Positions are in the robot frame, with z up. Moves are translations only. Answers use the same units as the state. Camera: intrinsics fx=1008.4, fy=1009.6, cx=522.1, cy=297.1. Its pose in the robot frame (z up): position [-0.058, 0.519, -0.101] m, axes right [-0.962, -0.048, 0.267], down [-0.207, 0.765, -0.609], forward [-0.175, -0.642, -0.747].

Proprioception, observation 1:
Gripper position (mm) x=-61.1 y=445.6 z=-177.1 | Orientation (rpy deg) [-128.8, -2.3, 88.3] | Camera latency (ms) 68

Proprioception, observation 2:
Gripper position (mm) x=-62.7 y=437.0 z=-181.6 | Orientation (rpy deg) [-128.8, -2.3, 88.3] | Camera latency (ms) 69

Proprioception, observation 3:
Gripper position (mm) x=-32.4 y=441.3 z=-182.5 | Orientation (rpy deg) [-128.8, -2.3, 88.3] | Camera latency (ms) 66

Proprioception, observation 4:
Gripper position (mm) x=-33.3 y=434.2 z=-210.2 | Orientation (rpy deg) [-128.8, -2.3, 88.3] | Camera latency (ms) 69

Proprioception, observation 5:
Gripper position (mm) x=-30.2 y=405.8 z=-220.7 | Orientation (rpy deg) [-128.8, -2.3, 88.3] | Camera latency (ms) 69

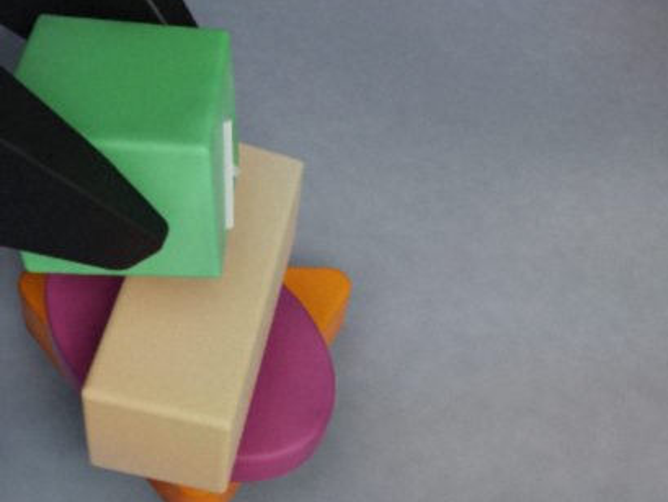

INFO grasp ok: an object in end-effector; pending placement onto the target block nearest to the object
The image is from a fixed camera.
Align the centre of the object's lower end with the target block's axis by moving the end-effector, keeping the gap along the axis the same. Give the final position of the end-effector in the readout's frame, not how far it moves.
x=-41.3 y=409.6 z=-220.7
